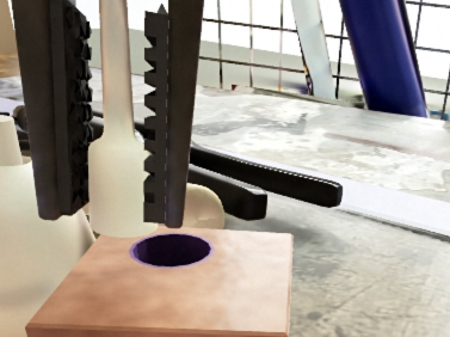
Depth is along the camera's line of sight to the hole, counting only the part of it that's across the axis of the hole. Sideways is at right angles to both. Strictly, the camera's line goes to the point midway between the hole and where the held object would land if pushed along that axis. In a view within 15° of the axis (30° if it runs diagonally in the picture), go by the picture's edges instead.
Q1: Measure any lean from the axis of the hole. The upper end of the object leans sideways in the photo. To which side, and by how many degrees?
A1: Right, 4°
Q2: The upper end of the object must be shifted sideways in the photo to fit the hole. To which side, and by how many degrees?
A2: Left, 4°
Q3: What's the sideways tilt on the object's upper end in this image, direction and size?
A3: Right, 4°
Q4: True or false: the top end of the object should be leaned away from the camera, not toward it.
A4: False
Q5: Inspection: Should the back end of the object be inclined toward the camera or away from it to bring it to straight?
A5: The back end should be inclined 2° toward the camera.
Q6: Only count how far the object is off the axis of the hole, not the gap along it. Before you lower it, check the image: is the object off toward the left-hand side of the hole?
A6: Yes
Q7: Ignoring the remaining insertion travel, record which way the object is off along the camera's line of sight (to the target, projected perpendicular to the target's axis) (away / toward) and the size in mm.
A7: Toward, 9 mm
